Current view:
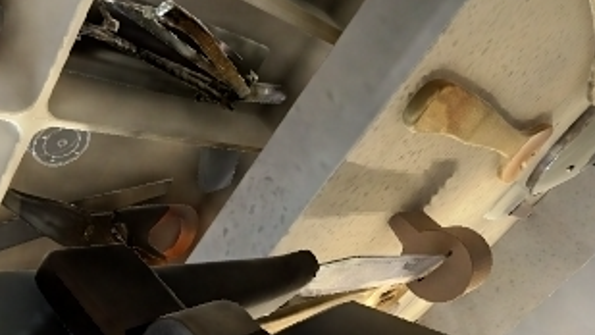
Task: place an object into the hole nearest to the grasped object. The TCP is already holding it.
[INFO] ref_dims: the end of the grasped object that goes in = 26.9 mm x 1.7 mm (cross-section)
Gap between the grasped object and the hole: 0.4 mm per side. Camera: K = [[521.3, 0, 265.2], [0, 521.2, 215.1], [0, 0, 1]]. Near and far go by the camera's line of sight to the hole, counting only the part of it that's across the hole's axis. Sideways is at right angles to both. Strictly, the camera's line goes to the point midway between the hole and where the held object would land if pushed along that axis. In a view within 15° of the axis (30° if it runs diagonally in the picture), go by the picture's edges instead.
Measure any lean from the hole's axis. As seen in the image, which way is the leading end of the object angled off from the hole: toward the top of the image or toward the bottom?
bottom
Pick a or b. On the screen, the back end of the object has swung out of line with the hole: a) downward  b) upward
b
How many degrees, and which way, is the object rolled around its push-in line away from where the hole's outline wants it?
5° clockwise.
